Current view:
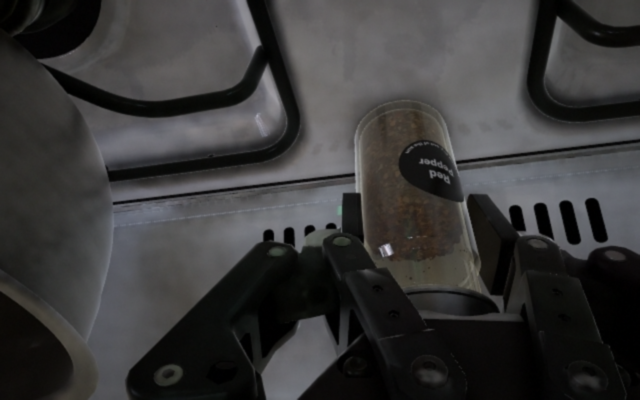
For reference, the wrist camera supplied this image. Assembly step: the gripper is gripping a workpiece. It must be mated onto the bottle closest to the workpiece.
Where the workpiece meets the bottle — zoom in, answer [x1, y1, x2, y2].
[320, 200, 520, 400]
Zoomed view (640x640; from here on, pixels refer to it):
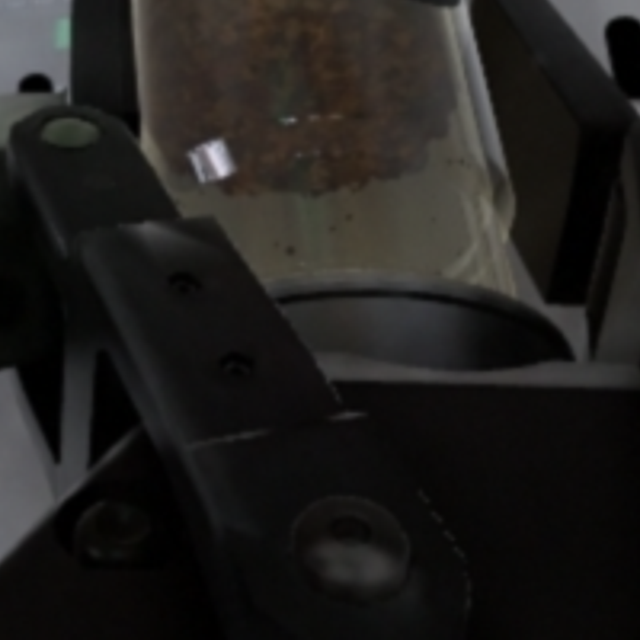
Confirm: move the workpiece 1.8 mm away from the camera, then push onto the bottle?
Yes. It's already straight, so go ahead.
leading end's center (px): (337, 382)
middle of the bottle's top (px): (331, 359)
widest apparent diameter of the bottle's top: 382 px
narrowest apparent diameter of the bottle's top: 175 px
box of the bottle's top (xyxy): [145, 262, 526, 438]
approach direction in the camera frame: [0.04, -0.75, 0.66]
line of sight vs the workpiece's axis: 64.5°
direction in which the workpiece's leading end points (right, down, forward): [0.04, -0.75, 0.66]
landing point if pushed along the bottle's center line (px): (332, 351)
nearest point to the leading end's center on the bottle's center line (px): (336, 390)
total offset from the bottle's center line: 1.8 mm
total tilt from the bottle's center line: 0.5°
